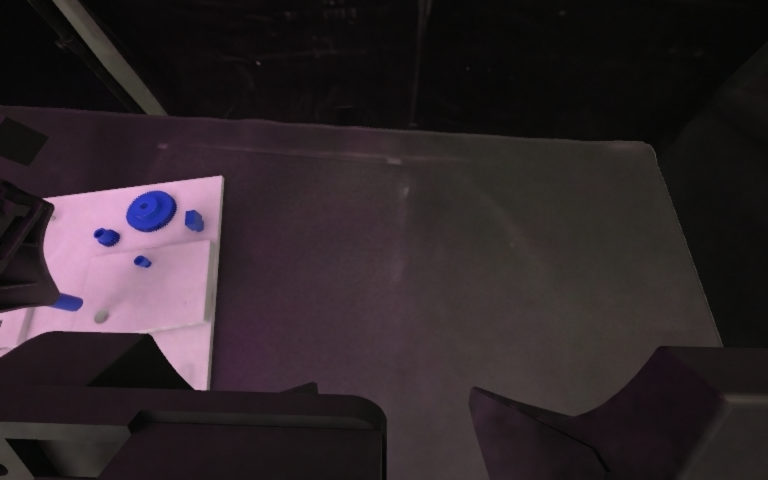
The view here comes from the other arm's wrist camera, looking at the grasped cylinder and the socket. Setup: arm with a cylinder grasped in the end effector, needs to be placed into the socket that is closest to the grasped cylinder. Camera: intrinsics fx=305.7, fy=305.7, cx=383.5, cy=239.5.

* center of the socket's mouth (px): [101, 316]
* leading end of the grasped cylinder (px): [75, 304]
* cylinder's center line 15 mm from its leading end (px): [63, 301]
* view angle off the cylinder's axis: 43°
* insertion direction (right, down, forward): [0.01, 0.41, 0.91]
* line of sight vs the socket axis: 43°
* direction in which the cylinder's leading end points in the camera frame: [-0.05, 0.40, 0.92]
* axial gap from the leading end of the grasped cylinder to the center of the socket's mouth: 0.0287 m
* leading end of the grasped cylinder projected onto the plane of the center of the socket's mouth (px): [97, 309]
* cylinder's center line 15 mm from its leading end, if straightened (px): [62, 301]
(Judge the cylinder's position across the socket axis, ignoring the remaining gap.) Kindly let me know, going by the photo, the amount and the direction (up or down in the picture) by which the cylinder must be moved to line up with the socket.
Down, 6.0 mm
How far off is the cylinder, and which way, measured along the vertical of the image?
6.0 mm toward the top
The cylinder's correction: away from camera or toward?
Toward the camera.
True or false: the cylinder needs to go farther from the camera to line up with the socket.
False
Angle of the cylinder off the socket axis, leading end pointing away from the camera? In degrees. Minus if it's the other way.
3
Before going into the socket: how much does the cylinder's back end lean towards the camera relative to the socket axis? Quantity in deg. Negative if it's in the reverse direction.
3
